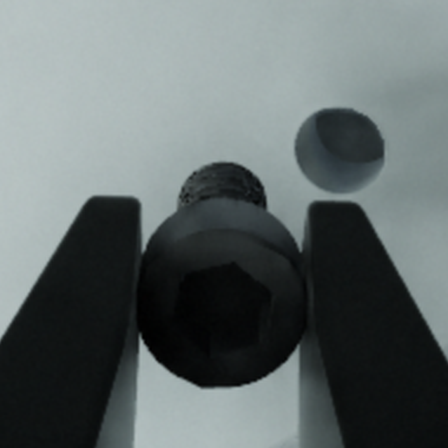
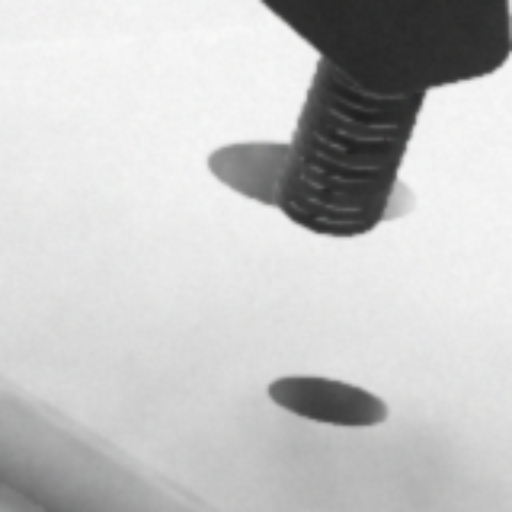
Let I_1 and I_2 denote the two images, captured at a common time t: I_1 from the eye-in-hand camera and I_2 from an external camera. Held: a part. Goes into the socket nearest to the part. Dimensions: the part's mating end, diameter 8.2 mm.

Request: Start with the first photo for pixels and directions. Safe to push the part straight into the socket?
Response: Not yet. Tilt the part's back end 15° left and 4° down in the image, pivoting on its leading end. Move the part 8.8 mm right and 1.9 mm up in the image. Then guide it straight in.
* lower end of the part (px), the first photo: (222, 203)
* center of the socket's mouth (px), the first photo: (339, 151)
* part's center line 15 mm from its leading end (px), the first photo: (222, 254)
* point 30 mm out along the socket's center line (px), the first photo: (267, 268)
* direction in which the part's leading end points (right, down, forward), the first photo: [-0.03, -0.24, 0.97]
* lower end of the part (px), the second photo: (326, 205)
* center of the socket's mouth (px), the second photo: (329, 399)
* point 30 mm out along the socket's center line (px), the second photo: (411, 16)
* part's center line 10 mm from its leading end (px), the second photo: (364, 98)
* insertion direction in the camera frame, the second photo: [-0.21, 0.93, 0.30]
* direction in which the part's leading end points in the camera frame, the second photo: [-0.31, 0.79, 0.53]
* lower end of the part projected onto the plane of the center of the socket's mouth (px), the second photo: (295, 352)
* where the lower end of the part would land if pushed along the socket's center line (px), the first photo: (253, 162)
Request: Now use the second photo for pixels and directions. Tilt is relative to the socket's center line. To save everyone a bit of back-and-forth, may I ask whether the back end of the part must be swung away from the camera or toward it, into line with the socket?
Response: Away
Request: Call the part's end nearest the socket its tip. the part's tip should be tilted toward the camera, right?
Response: yes
